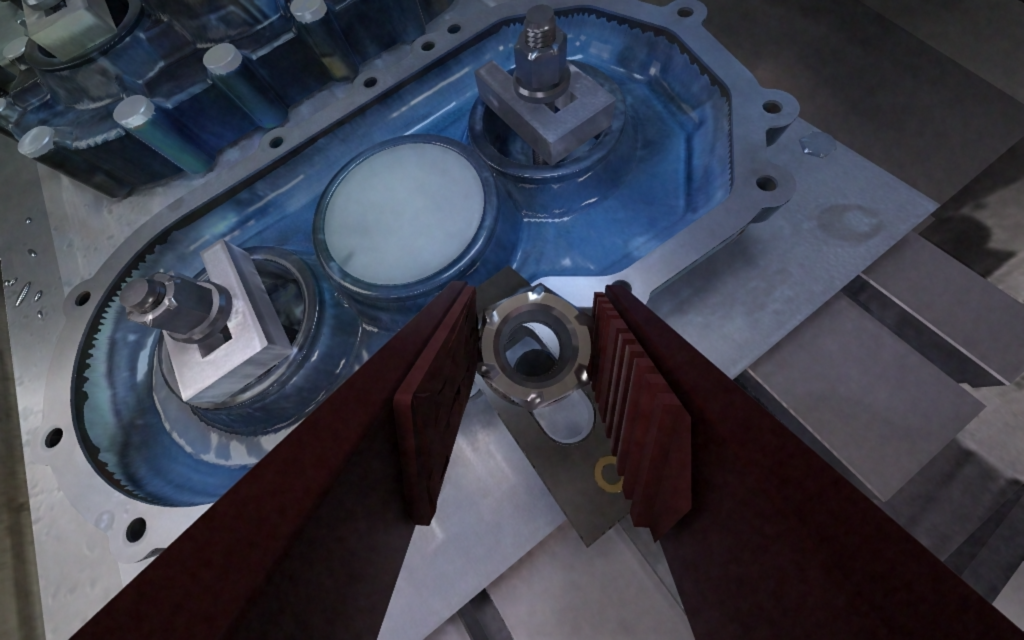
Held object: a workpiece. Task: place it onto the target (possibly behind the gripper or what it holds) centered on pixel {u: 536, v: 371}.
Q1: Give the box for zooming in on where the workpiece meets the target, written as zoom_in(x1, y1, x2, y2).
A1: zoom_in(460, 260, 640, 440)
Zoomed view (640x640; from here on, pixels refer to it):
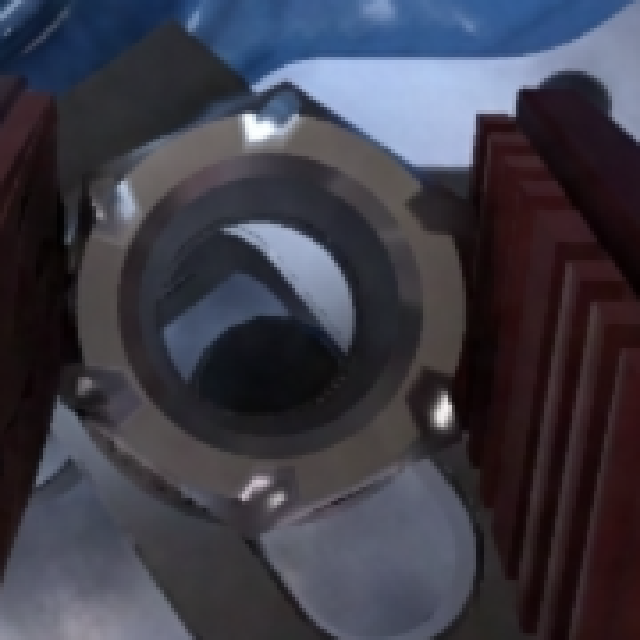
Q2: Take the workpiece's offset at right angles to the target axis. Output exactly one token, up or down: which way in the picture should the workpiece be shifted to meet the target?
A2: down
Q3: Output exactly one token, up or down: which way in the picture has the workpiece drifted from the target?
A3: up
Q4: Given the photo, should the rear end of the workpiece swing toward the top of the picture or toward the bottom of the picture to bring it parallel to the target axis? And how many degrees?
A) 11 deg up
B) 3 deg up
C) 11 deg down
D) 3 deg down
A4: A
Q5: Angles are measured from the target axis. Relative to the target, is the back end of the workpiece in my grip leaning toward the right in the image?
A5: Yes
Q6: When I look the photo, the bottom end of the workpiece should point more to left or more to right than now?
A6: right
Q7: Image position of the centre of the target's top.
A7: x=271, y=395
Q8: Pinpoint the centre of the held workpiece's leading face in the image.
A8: x=257, y=317
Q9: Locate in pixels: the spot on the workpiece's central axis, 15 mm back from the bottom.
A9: x=263, y=310
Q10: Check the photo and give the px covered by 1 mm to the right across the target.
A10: 12.0
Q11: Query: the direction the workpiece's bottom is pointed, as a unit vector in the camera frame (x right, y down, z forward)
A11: [0.04, 0.13, 0.99]
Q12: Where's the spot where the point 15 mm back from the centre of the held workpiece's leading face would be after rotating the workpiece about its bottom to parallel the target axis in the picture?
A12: x=245, y=269
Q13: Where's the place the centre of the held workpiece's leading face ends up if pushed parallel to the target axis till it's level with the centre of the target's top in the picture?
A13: x=262, y=334
